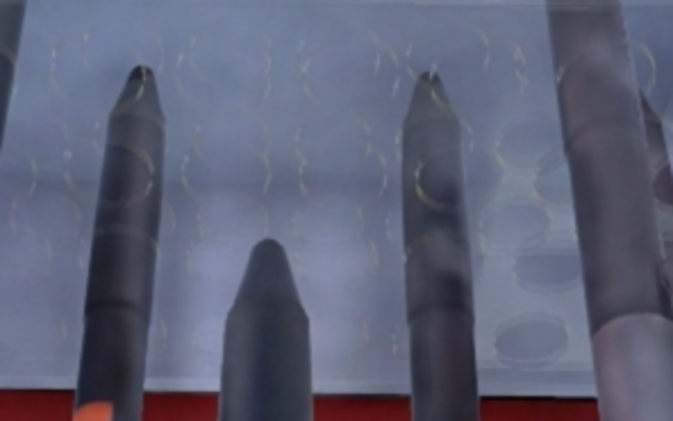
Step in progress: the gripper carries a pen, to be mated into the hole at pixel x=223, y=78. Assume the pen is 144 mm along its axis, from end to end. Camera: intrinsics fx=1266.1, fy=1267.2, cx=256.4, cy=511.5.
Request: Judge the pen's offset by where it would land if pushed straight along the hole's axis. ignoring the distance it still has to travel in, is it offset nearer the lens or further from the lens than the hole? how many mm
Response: further from the lens, 3 mm
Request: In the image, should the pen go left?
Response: Yes
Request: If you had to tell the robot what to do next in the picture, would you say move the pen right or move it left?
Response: I'd say move it left.
